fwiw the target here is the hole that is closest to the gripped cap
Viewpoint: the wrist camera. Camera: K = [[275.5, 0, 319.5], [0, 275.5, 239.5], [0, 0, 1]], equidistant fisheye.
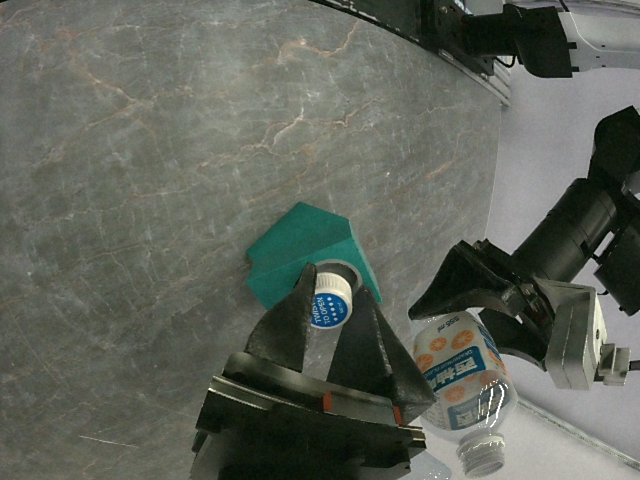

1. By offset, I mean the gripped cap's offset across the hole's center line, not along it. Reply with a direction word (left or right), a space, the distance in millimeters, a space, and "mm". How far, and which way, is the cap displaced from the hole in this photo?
left 4 mm
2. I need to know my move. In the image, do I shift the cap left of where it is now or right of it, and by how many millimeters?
Right of it, 4 mm
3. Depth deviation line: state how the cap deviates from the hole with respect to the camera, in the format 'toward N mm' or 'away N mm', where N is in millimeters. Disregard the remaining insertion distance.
toward 2 mm
